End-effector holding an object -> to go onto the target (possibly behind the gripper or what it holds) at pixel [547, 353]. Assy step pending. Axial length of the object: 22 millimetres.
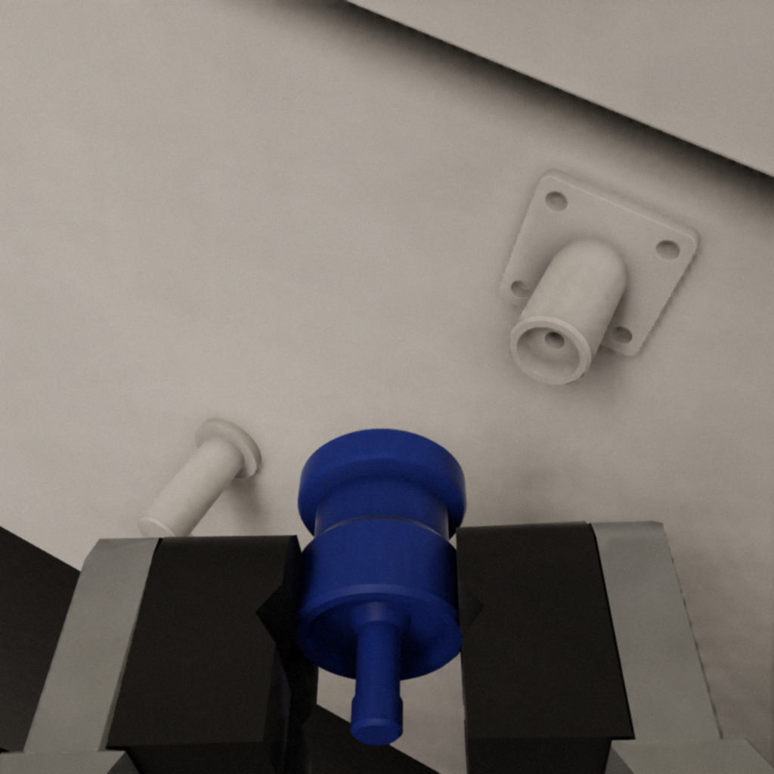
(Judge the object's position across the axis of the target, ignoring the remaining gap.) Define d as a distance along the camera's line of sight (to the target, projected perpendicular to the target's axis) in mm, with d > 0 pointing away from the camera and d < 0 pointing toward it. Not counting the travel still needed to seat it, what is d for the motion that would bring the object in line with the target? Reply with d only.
-4.1

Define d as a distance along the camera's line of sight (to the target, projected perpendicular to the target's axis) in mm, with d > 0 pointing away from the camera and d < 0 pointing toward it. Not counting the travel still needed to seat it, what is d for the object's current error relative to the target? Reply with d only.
4.1

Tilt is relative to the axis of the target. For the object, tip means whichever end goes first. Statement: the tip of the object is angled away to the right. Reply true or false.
false

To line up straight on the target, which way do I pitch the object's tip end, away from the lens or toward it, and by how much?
Toward the lens, 8°

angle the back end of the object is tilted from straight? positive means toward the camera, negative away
+8°

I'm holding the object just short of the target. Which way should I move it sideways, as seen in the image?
Right.
